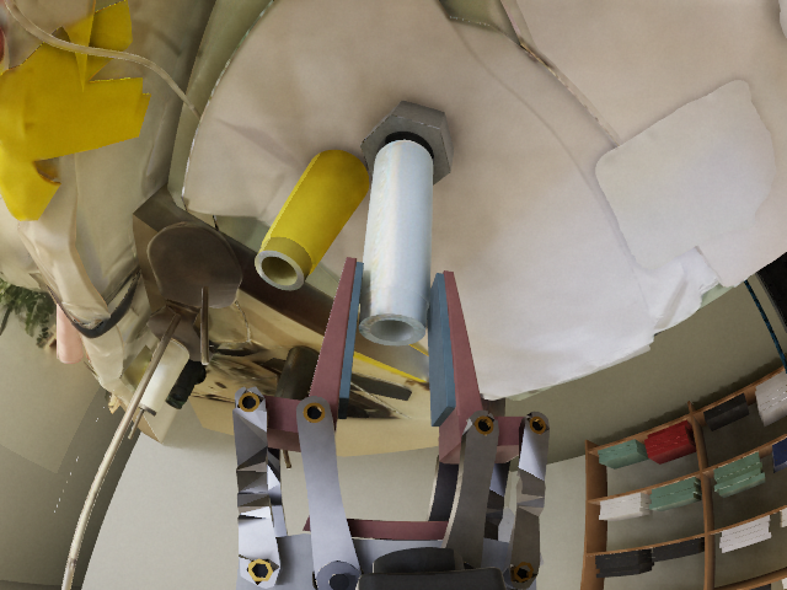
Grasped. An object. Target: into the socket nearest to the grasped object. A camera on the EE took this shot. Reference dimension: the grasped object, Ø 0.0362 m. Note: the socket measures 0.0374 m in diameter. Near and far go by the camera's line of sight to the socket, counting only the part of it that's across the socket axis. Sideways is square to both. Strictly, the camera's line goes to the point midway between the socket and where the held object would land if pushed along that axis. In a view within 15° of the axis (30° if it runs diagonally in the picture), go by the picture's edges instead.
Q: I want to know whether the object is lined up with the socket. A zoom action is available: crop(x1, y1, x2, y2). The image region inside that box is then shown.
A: crop(270, 140, 530, 400)
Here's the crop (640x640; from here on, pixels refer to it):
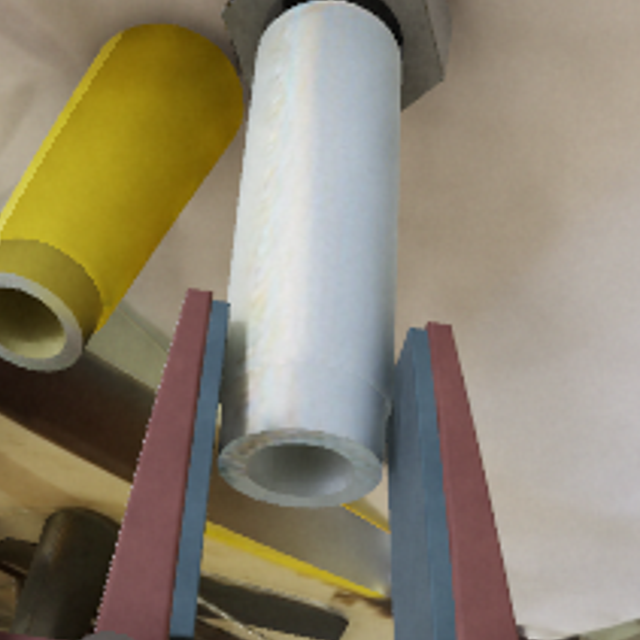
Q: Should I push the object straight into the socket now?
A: No. Swing the object's rear end 10.4° left and 5.1° to the near side, pivoting on its leading end. Shift the object 0.5 mm left and 0.6 mm to the near side. Then push it straight in.
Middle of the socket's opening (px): (331, 44)
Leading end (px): (329, 54)
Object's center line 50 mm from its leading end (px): (320, 183)
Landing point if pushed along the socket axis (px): (332, 47)
